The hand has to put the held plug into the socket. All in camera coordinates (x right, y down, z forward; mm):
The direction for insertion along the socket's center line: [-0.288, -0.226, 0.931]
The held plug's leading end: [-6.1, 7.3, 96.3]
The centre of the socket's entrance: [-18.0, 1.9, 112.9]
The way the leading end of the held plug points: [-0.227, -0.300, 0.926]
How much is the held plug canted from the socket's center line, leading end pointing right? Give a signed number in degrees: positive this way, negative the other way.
3.5

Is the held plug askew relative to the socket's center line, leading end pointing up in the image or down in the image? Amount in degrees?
up, 4.2°

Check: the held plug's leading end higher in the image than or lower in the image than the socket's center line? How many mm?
lower, 1.3 mm

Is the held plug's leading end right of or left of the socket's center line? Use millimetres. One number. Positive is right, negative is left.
6.5
